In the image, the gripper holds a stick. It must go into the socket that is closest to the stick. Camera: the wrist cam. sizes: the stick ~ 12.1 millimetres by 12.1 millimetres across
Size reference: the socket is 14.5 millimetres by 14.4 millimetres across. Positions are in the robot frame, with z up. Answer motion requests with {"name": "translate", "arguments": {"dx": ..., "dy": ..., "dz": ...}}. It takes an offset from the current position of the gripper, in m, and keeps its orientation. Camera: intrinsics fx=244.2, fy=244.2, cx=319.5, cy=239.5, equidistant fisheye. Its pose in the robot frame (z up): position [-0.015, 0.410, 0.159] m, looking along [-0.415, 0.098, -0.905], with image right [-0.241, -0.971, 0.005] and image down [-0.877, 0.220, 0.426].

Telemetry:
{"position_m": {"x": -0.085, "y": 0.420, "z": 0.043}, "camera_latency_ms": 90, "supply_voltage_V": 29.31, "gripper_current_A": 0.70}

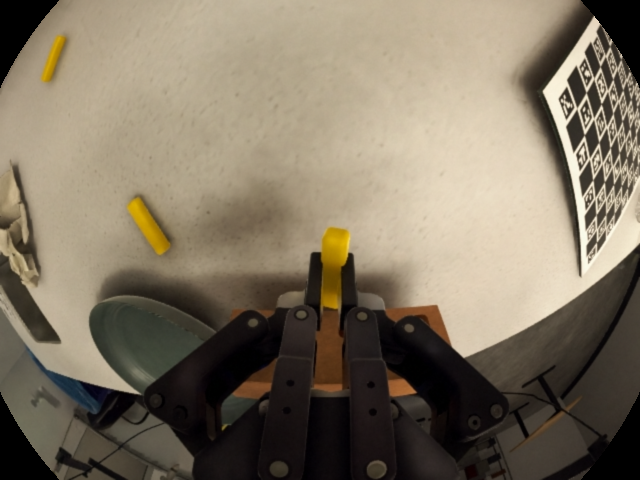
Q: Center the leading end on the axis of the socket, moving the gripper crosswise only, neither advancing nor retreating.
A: {"name": "translate", "arguments": {"dx": -0.005, "dy": -0.011, "dz": 0.007}}
